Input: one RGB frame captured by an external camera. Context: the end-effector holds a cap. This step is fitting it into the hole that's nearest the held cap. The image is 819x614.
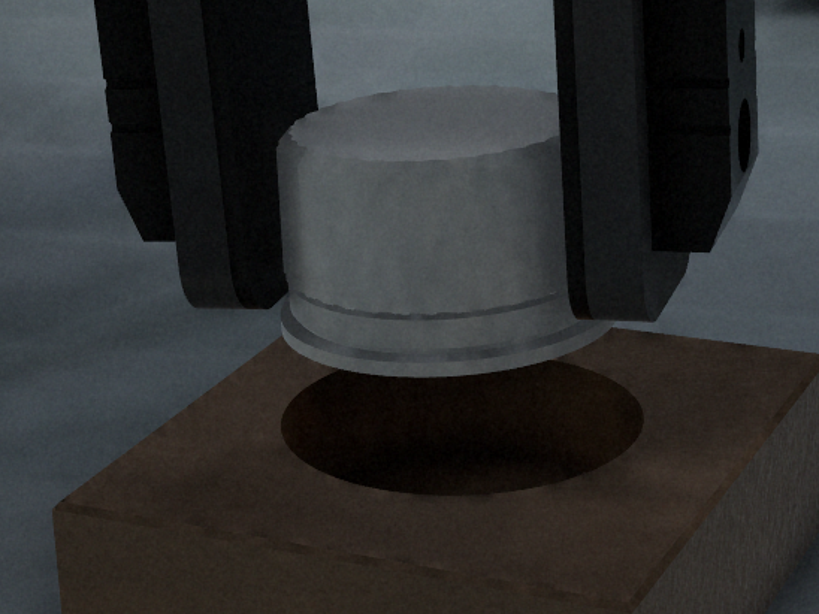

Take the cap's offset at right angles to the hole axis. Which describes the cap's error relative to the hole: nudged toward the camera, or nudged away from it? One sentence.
It's nudged toward the camera.

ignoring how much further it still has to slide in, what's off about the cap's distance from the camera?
it's too close

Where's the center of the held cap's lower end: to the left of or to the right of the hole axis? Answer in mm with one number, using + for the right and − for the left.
-0.7

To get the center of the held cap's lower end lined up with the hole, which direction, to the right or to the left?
right

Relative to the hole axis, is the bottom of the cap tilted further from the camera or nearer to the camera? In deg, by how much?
nearer, 1 degree
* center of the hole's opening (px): (461, 416)
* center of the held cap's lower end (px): (449, 314)
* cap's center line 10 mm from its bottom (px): (441, 212)
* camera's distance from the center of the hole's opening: 23.2 cm

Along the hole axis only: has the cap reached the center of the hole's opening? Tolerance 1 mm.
no
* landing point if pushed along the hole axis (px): (454, 423)
